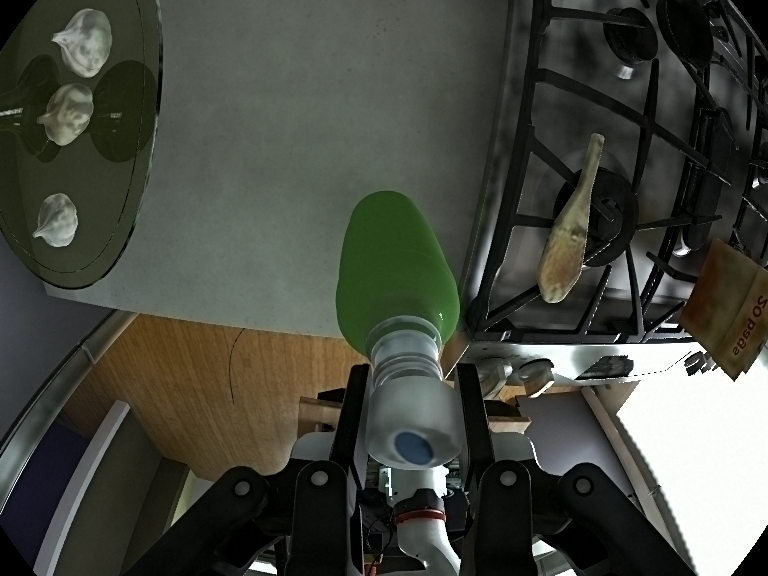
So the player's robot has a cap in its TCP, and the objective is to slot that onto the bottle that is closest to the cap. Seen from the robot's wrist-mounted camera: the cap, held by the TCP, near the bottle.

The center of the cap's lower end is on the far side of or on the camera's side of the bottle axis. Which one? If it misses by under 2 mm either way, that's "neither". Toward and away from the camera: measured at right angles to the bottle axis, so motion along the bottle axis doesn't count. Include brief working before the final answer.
Leading end at [414, 406], bottle at [409, 389]
Gap along the axis ≈ 14.8 mm
Pushed straight on, it lands at [410, 375]
Its miss has a component of 14.5 px towards the camera
Scale that way ≈ 1.79 px/mm
Offset = 14.5 / 1.79 = 8.1 mm
Answer: Camera's side

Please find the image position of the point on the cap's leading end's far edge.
[417, 431]

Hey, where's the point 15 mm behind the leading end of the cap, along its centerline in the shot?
[414, 444]

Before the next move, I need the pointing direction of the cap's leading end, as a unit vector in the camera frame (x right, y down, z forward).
[0.07, -0.50, 0.87]

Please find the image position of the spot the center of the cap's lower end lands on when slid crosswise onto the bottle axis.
[412, 420]

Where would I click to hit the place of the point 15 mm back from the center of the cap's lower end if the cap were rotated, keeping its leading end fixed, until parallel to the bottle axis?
[419, 444]
